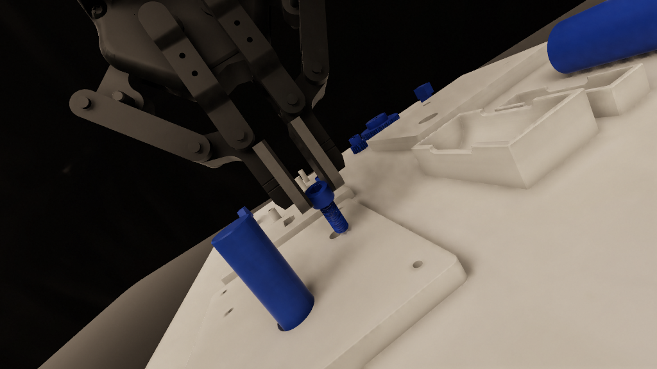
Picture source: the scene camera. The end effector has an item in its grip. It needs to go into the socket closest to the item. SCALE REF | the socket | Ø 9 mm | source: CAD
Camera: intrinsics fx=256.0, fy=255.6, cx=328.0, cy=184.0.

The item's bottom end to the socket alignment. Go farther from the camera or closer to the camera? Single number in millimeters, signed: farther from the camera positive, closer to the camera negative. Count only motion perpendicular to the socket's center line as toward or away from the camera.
3.8
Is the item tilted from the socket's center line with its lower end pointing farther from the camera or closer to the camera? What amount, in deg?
Farther, 14.6 degrees
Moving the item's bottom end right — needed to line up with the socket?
No
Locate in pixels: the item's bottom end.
[341, 227]
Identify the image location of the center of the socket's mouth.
[336, 233]
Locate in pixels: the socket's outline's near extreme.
[338, 236]
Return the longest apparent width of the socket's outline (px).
17 px
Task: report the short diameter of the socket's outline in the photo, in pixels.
7 px
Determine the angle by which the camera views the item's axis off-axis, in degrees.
52.5 degrees
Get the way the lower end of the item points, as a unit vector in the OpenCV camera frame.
[0.47, 0.75, 0.47]
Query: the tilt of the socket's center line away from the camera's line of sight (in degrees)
66.8 degrees
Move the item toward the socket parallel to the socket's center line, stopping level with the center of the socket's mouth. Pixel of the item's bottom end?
[344, 231]
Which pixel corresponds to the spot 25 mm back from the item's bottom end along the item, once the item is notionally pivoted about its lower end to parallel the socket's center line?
[316, 190]
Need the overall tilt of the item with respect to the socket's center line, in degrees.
14.6 degrees
